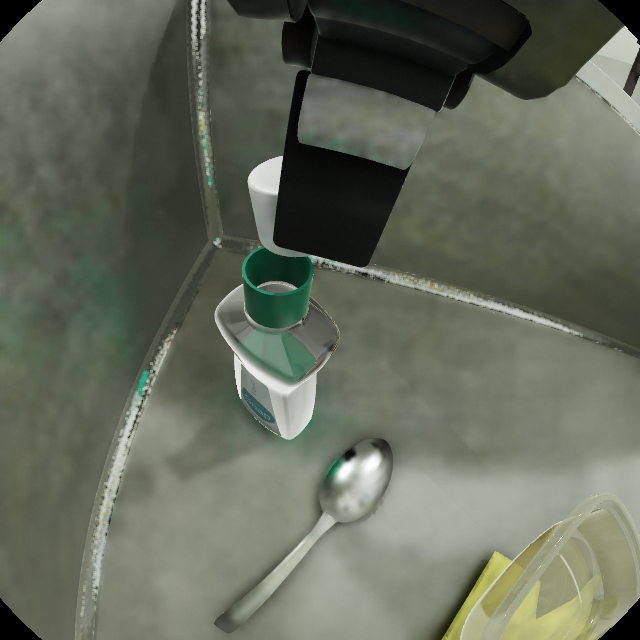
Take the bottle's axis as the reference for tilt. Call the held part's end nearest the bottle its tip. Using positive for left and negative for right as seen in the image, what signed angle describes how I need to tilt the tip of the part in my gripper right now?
10°
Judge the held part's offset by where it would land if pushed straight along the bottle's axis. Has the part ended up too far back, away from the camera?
Yes
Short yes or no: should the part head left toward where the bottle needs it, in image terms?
Yes
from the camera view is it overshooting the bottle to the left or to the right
to the right
